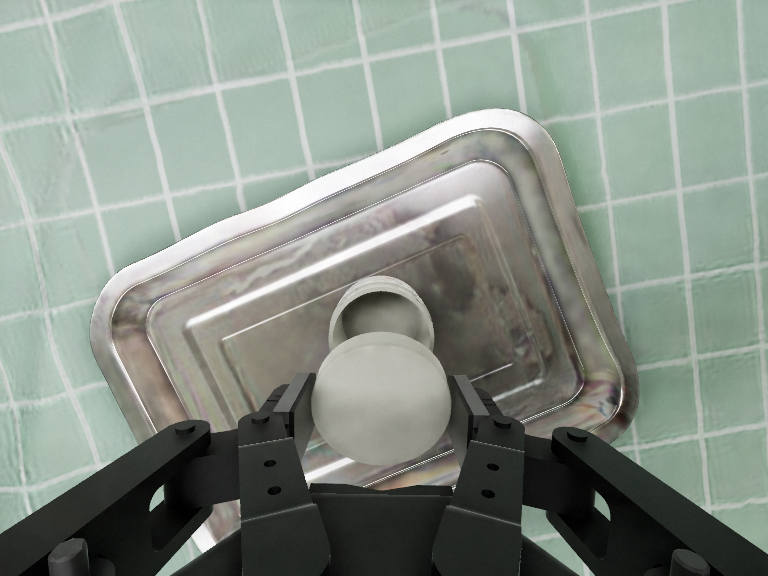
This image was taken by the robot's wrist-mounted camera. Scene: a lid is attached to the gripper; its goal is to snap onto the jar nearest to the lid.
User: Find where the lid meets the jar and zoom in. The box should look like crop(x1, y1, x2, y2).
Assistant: crop(200, 210, 530, 540)
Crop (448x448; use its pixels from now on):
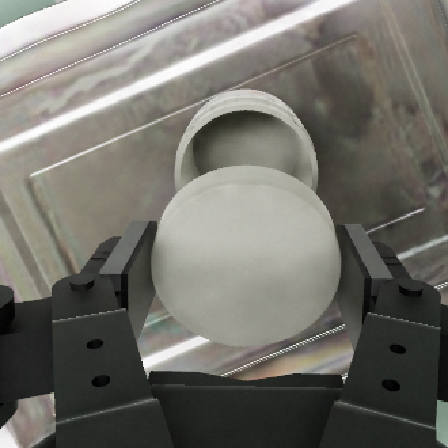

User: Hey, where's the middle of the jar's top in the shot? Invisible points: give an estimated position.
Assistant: [246, 175]

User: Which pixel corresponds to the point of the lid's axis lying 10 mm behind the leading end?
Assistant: [245, 267]

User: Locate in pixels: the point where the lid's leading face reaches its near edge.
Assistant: [243, 164]

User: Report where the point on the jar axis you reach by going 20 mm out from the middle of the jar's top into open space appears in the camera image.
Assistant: [247, 193]

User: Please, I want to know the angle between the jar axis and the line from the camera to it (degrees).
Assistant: 14°

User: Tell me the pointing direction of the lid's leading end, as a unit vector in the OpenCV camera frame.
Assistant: [0.00, -0.30, 0.95]

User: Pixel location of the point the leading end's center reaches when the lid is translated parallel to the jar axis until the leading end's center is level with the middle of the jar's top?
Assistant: [246, 230]

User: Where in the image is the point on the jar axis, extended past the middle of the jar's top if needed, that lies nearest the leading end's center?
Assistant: [246, 187]

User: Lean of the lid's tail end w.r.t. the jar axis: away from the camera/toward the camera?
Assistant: Away

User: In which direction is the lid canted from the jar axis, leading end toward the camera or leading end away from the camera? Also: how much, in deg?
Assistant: Toward, 11°

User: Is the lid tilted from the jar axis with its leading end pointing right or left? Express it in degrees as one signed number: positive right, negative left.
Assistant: +1

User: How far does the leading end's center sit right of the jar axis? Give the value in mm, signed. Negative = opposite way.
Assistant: -1

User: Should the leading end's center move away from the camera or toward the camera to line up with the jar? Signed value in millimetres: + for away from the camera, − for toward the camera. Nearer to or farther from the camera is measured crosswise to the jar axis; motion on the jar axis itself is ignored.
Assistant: -18

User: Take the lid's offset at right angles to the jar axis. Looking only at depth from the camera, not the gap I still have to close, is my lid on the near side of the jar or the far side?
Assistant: It's on the far side.
